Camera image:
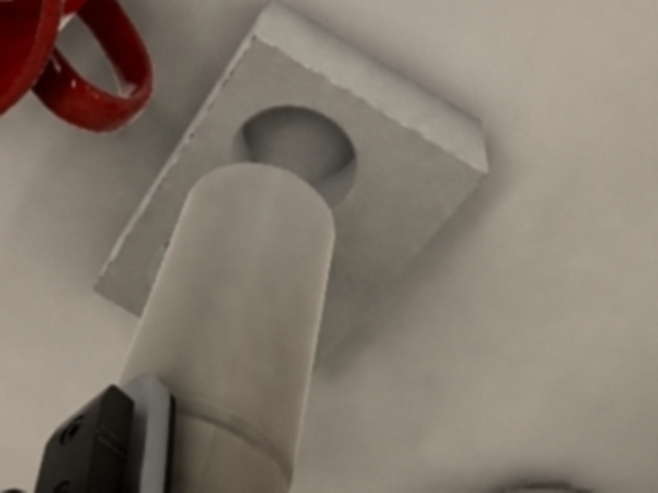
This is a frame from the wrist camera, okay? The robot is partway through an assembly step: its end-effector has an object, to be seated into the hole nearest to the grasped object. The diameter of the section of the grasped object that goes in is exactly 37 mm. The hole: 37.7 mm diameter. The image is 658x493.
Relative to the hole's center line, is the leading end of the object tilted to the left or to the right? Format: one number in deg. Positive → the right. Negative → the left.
0
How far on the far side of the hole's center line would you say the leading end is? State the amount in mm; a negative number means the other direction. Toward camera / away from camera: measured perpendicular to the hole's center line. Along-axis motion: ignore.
-9.9
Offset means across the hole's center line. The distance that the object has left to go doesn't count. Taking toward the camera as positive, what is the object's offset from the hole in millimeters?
9.9 mm
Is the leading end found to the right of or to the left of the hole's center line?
Left
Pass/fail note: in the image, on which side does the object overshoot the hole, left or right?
Left
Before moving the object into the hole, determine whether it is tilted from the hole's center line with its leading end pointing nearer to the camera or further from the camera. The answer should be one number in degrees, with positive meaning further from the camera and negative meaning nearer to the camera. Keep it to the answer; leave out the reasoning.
-10
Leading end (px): [260, 216]
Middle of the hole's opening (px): [292, 162]
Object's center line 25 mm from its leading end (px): [239, 292]
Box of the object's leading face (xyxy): [190, 159, 334, 269]
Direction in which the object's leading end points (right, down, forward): [0.25, -0.54, 0.80]
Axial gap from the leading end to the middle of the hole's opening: 45.7 mm
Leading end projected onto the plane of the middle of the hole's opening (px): [285, 130]
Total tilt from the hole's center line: 10 degrees
